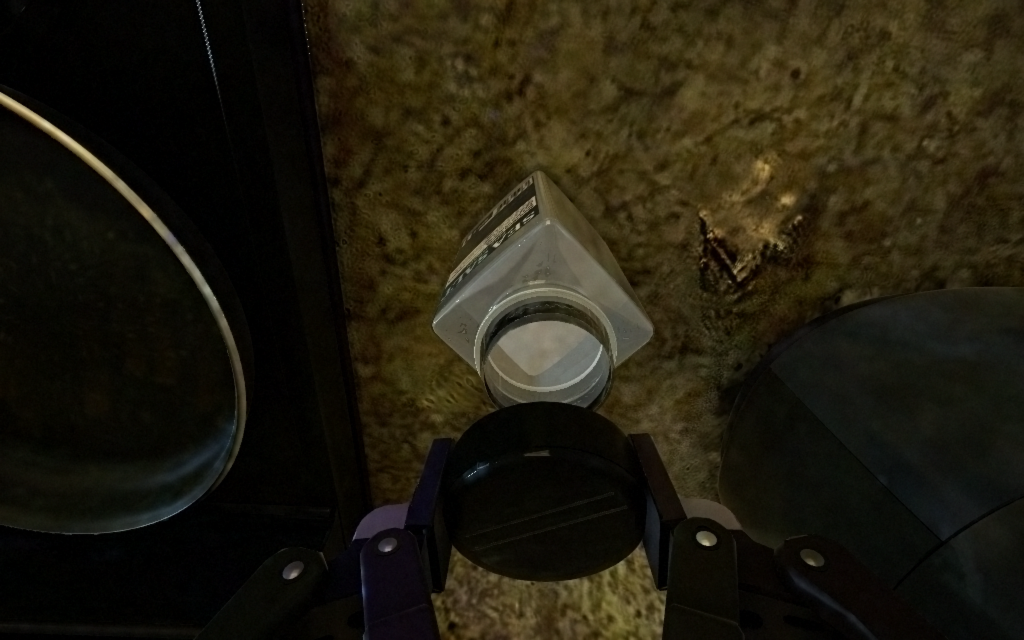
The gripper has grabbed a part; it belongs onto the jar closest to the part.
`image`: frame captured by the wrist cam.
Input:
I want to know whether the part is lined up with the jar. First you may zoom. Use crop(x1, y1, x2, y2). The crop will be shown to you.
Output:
crop(290, 270, 640, 620)
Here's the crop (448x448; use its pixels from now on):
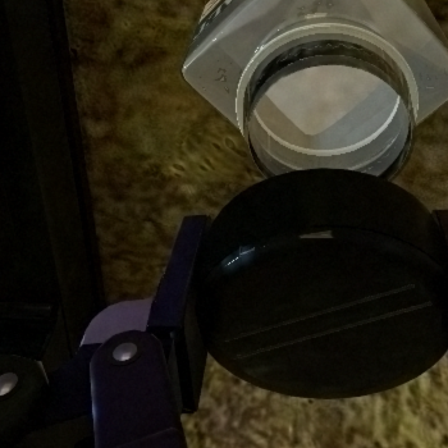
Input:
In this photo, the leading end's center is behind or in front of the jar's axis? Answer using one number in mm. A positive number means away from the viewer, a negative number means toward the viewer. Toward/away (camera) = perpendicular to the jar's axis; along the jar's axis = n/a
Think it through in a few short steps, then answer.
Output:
Leading end at (323, 254), jar at (329, 137)
Gap along the axis ≈ 35.4 mm
Pushed straight on, it lands at (317, 163)
Its miss has a component of 25.0 px away from the viewer
Scale that way ≈ 2.9 px/mm
Offset = 25.0 / 2.9 = 8.6 mm
So: +8.6
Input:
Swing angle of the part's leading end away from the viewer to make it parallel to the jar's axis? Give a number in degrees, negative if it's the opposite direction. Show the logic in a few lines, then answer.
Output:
If it were straight, the part would be seen about 45° from end-on
It's seen about 50° from end-on
Its back end leans 50 - 45 = 5° away from the viewer, so its leading end points toward the viewer
So: +5
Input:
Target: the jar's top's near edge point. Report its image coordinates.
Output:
(323, 59)
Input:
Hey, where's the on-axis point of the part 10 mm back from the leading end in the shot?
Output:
(324, 291)
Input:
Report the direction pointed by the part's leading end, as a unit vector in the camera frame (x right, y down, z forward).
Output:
[0.02, -0.53, 0.85]
